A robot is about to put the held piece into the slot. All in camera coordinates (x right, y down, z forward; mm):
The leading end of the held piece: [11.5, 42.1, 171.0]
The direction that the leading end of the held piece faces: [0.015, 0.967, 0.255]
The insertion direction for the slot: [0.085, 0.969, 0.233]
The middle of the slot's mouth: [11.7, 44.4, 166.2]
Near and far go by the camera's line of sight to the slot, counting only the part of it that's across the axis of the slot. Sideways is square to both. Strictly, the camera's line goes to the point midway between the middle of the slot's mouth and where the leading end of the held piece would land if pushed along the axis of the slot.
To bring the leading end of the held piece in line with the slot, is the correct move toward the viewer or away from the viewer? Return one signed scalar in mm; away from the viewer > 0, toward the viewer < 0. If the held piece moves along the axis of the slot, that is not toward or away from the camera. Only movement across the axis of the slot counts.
-5.2

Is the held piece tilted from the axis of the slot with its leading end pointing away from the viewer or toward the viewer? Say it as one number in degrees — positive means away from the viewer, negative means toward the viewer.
1

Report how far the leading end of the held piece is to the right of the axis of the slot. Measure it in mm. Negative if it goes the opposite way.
-0.3
